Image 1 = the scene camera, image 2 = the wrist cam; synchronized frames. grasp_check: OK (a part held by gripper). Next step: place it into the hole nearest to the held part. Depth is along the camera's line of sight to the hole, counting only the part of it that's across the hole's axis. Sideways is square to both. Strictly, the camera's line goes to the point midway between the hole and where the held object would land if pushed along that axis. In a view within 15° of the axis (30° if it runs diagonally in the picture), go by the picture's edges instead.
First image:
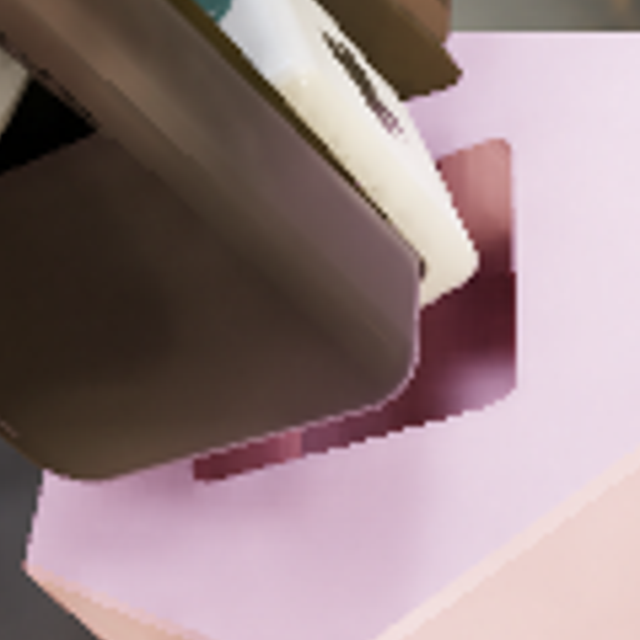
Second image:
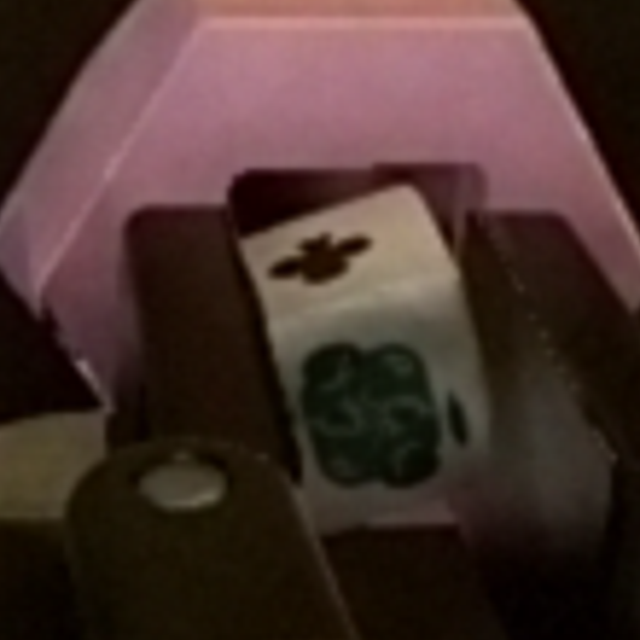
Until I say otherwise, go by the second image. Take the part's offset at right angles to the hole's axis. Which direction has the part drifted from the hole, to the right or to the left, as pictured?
It has drifted to the left.
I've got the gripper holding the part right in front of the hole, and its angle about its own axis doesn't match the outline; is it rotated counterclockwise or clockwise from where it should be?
It's rotated 18° counterclockwise from where it should be.
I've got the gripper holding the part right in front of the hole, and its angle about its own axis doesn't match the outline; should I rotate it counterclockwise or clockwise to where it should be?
Rotate it 18° clockwise.
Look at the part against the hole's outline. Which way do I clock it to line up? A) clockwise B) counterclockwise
A
